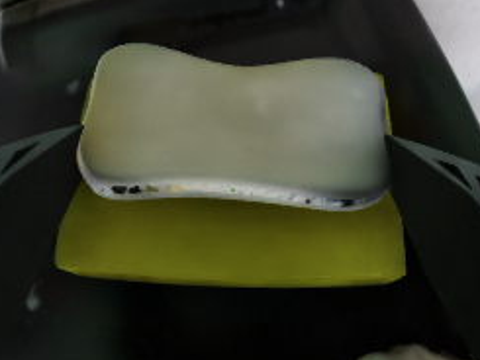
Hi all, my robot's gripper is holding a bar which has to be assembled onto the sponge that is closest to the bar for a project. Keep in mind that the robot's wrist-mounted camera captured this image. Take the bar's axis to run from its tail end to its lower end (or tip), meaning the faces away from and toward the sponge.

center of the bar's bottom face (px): [240, 136]
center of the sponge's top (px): [226, 165]
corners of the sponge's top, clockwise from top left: [87, 71], [383, 71], [408, 278], [51, 269]
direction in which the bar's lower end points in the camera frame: [-0.11, 0.50, 0.86]
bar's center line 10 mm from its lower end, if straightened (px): [238, 120]
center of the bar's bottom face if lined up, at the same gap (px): [224, 153]
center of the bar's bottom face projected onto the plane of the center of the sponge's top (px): [241, 148]
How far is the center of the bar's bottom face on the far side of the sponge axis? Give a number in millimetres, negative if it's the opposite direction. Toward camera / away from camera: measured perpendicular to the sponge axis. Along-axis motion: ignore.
4.8
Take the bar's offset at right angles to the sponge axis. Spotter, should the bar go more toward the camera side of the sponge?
Yes
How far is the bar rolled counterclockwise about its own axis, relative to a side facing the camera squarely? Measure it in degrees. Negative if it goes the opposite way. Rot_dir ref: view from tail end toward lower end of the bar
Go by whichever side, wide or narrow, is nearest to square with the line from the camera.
4
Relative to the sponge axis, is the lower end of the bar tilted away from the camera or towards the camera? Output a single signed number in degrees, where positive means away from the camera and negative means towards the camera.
-3
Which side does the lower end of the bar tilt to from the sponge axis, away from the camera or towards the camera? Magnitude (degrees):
3° towards
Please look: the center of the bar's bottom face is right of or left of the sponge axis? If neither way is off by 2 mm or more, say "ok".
right
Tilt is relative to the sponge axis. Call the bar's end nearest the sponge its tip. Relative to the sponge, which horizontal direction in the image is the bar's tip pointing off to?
Left
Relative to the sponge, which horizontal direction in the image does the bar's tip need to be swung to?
Right
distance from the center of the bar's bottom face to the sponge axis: 7.2 mm
